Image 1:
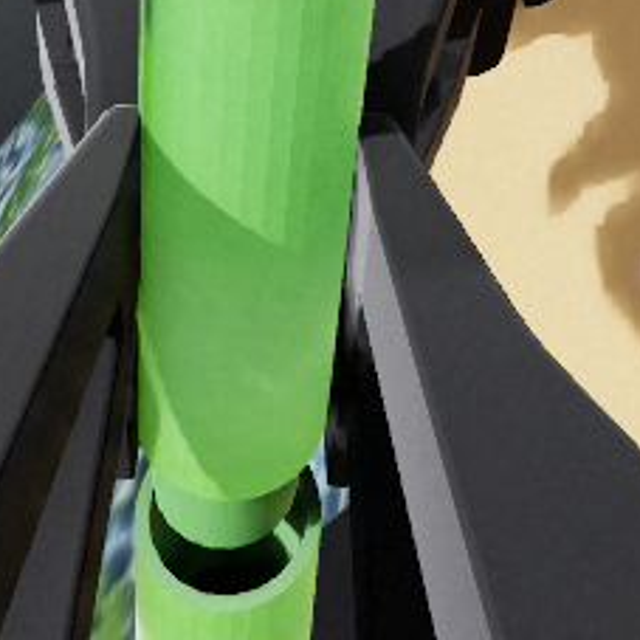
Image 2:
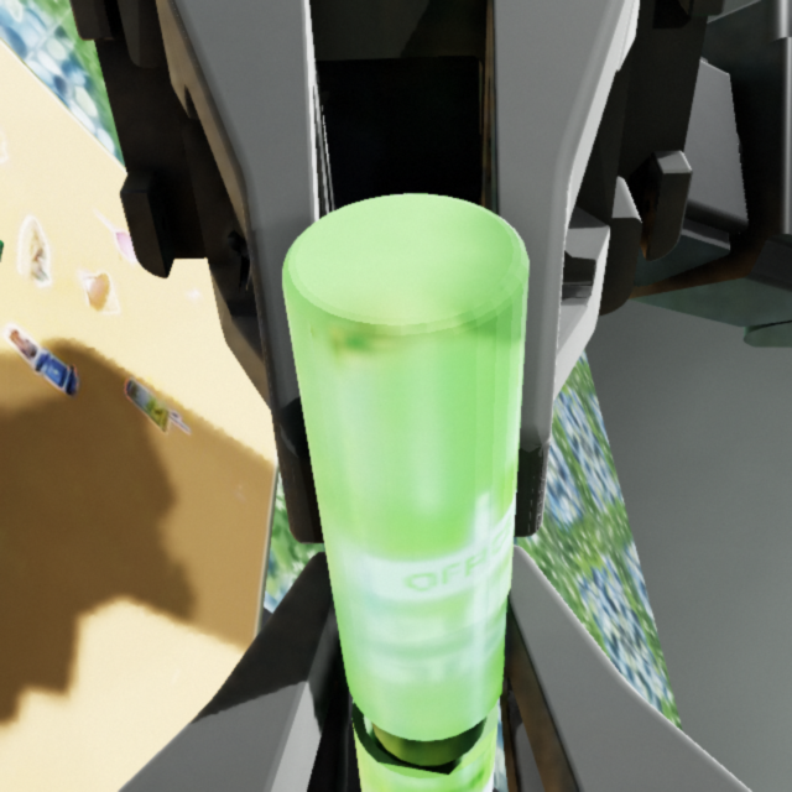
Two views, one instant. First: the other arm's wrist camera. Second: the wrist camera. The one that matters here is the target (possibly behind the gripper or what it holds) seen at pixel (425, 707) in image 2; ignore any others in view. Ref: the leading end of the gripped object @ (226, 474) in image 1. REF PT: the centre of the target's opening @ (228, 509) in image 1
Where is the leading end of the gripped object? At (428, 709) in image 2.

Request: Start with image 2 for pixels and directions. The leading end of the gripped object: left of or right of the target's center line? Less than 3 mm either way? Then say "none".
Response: none
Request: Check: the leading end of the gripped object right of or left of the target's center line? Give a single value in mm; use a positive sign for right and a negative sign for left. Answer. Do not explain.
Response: 0.4
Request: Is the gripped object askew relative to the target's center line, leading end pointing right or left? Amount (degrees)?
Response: 1 deg right
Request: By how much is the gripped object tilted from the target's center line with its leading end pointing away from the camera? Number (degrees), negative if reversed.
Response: 1
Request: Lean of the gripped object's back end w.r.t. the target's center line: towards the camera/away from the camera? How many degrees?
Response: 1 deg towards
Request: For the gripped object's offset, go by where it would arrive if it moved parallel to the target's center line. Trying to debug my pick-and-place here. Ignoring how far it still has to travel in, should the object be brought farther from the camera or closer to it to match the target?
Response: Farther
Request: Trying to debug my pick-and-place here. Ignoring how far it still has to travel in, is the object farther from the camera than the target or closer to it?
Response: Closer
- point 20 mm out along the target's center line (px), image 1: (234, 375)
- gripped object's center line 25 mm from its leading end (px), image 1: (238, 297)
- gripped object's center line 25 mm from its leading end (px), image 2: (422, 591)
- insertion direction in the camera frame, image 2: [0.04, 0.75, 0.67]
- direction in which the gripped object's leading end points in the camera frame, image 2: [0.05, 0.73, 0.68]
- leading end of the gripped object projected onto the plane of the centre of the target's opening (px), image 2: (428, 720)
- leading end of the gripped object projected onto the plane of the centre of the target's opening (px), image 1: (225, 491)
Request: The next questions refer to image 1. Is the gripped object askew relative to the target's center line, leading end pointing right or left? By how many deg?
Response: 1 deg left
